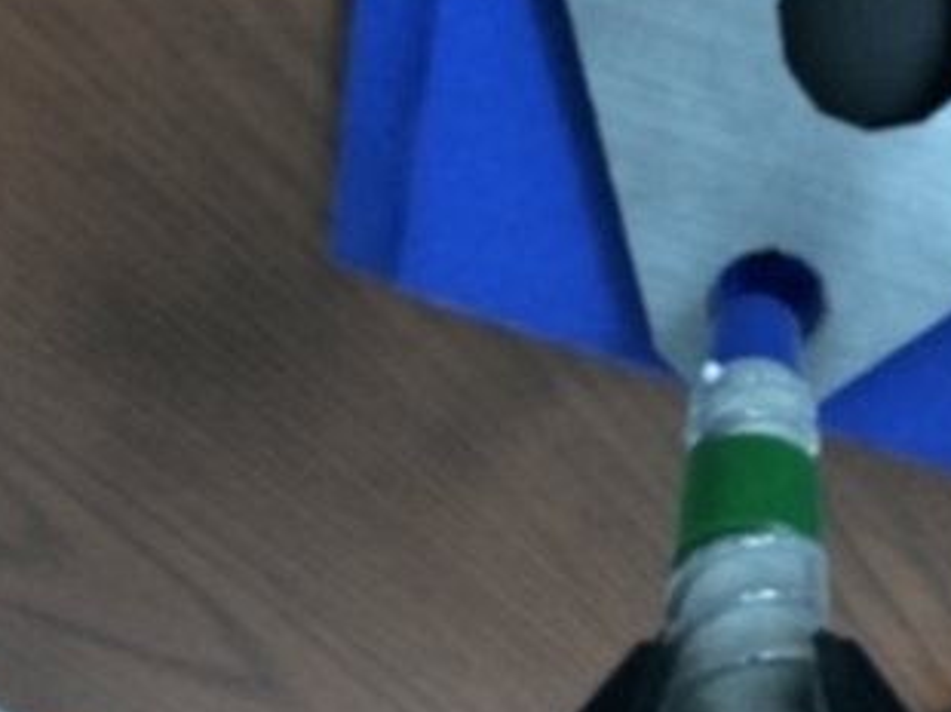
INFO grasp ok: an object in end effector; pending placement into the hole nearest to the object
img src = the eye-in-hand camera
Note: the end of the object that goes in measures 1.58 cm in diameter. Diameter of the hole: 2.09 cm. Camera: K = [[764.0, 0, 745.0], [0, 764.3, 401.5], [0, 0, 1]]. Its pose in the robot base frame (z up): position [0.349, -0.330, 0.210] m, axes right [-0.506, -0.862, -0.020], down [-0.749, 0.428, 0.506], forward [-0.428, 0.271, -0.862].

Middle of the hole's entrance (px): (768, 305)
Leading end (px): (755, 322)
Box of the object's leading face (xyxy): [716, 290, 794, 353]
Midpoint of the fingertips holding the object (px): (746, 679)
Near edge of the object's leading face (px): (755, 289)
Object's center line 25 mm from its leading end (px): (752, 415)
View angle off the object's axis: 36°
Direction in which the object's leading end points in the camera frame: [0.03, -0.66, 0.75]
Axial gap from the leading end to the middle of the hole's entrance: 5.7 mm
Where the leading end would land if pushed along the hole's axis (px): (755, 310)
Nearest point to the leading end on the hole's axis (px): (768, 318)
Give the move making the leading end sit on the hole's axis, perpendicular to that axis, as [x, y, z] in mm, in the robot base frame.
[-0.4, -2.5, 0.0]
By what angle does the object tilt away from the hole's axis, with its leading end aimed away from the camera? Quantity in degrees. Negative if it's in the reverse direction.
-11
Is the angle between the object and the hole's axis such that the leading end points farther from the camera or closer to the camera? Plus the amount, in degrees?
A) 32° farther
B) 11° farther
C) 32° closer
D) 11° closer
D
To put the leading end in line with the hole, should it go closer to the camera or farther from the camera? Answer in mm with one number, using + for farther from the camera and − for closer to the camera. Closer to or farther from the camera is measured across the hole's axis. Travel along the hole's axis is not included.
-0.9
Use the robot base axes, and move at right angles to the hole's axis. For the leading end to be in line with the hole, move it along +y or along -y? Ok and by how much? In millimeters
2.5 mm -y
